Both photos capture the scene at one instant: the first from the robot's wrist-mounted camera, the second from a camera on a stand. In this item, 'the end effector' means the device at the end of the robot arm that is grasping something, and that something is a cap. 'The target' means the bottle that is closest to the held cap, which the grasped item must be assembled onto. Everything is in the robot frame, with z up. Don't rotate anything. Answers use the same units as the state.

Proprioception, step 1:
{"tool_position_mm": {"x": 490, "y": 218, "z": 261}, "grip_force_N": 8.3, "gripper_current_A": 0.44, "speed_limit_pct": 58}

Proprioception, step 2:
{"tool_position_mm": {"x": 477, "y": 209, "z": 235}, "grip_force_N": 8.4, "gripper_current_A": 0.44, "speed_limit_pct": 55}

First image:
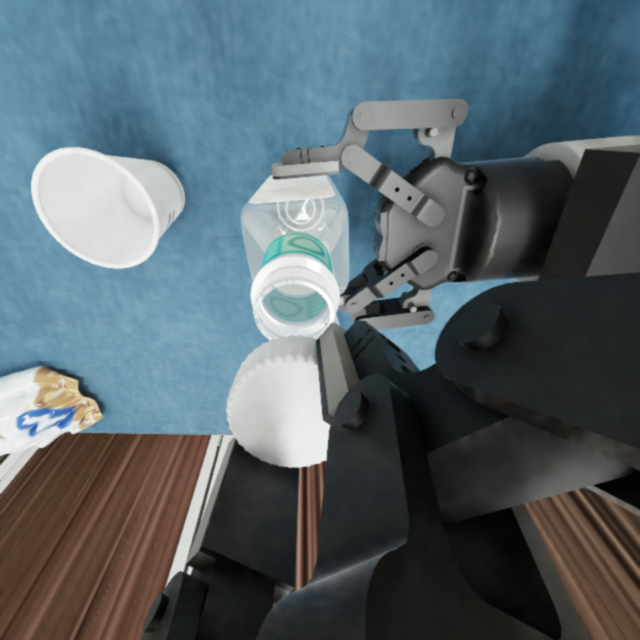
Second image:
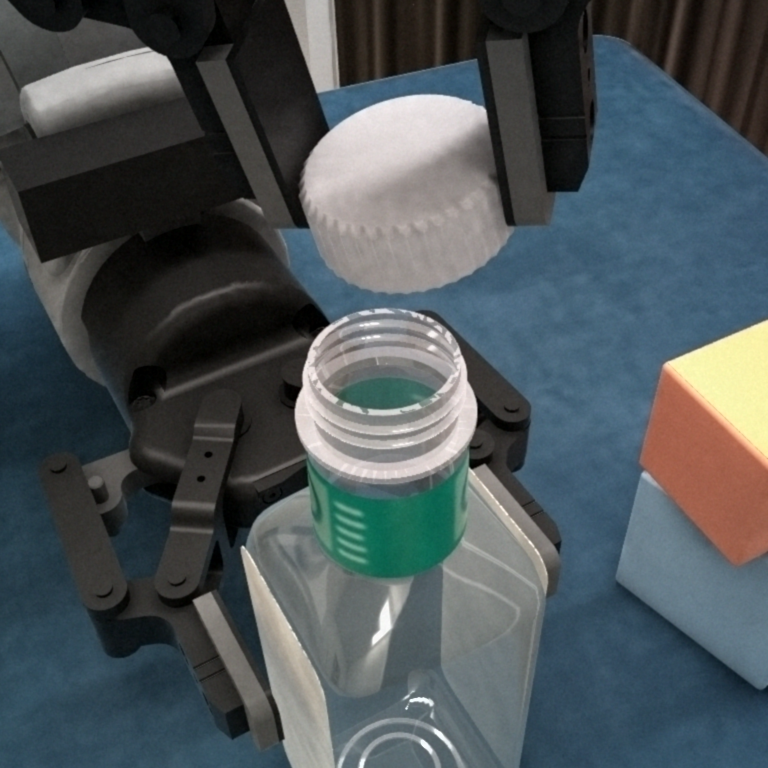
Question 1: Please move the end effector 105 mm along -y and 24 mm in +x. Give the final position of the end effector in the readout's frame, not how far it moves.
{"x": 501, "y": 104, "z": 235}
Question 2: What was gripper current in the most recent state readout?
0.44 A
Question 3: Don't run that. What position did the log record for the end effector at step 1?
{"x": 490, "y": 218, "z": 261}
